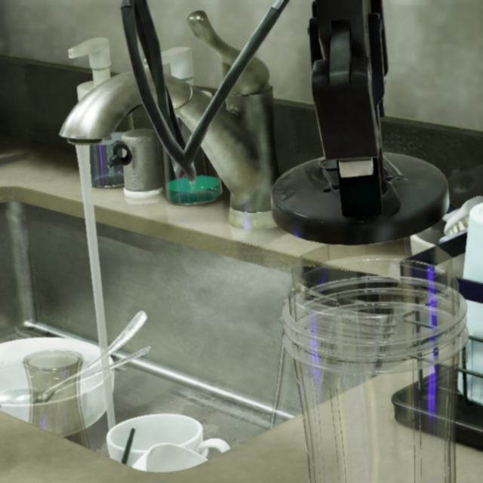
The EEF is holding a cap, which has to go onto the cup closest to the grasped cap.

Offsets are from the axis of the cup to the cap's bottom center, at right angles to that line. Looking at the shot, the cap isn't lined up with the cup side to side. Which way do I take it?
Right

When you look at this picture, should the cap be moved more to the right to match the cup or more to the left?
right

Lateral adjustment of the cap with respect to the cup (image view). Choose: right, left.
Right

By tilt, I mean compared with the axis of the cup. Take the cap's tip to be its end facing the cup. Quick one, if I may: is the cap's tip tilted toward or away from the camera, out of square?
Away

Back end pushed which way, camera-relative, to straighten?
Away from the camera.

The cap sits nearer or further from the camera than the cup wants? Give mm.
Further, 5.3 mm.
